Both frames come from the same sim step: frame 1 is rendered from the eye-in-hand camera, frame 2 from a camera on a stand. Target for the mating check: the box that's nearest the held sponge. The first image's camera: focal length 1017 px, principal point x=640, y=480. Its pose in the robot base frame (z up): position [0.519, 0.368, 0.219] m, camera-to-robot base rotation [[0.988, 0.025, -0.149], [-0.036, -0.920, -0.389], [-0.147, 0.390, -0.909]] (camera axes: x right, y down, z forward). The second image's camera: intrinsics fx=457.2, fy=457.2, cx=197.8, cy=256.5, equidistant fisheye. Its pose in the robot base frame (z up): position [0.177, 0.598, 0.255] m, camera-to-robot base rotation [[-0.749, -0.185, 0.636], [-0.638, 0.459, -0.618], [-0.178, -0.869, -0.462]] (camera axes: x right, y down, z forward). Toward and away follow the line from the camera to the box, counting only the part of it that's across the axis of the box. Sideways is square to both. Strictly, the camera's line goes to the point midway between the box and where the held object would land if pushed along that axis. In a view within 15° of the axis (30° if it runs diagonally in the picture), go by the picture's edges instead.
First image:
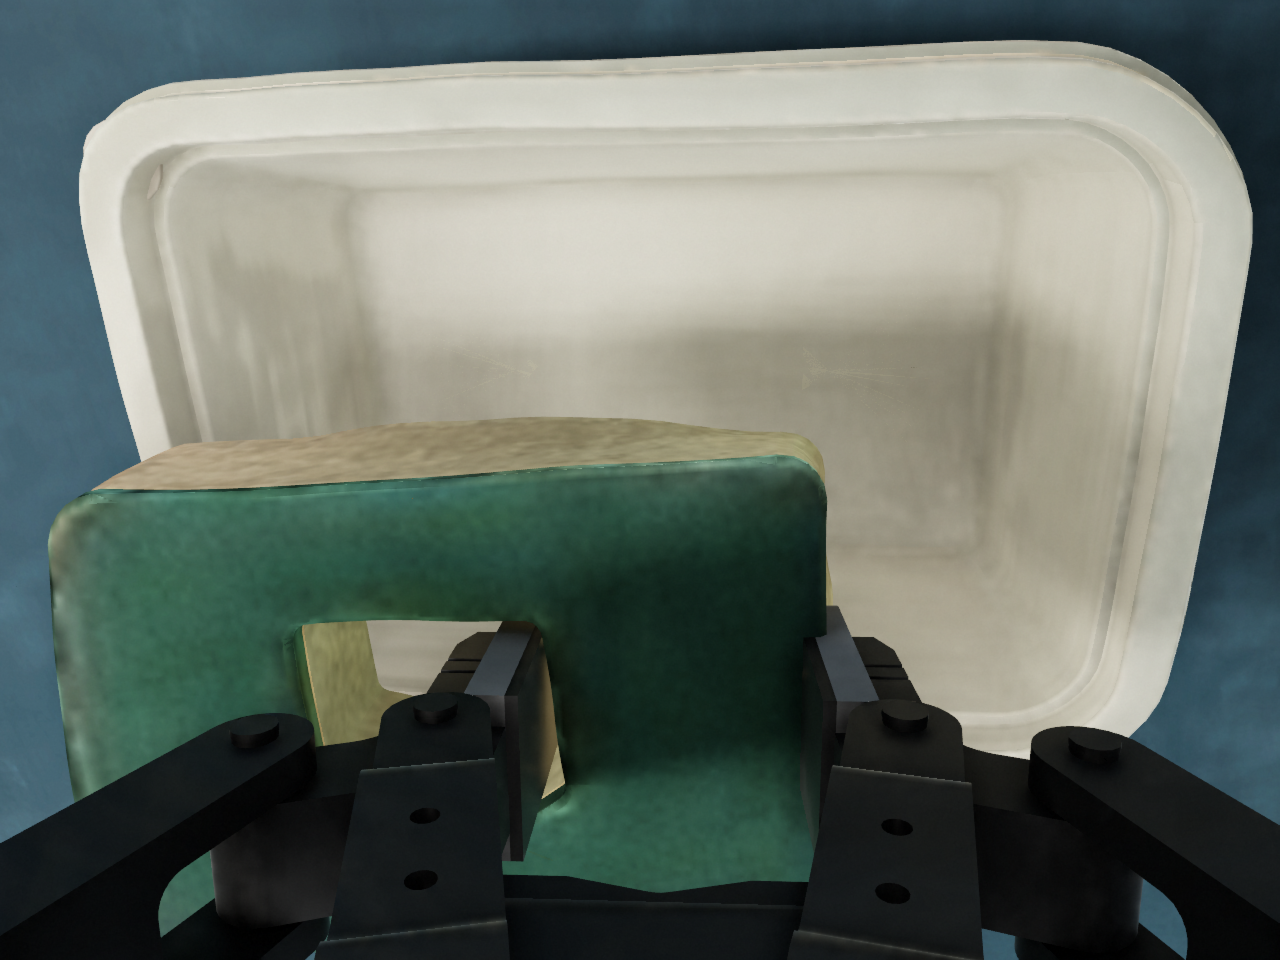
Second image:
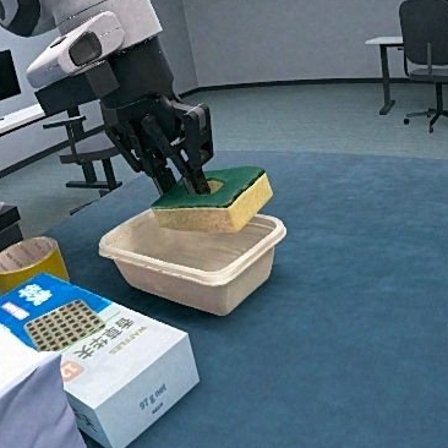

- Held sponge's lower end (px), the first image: x=494, y=633
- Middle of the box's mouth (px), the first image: x=628, y=469
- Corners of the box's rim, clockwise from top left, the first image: x=100, y=138, x=1219, y=107, x=1103, y=766, x=232, y=711
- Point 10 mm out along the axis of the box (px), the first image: x=618, y=492
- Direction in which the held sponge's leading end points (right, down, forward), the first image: [0.05, -0.21, 0.98]
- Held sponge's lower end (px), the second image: x=213, y=211
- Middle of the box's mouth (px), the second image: x=186, y=233
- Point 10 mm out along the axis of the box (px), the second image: x=184, y=224
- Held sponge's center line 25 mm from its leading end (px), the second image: x=204, y=190
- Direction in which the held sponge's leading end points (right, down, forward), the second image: [0.37, 0.78, 0.50]
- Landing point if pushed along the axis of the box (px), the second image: x=215, y=226
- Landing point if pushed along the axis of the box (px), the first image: x=520, y=584

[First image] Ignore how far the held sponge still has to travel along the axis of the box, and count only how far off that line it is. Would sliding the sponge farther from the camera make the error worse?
Yes

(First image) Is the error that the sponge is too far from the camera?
Yes

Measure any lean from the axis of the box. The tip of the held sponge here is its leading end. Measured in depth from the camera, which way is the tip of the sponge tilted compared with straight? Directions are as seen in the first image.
Away from the camera

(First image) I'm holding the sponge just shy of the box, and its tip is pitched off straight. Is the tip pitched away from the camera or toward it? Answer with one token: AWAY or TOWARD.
AWAY

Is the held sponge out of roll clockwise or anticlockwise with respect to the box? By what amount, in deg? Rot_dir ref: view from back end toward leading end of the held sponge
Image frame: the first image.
0°
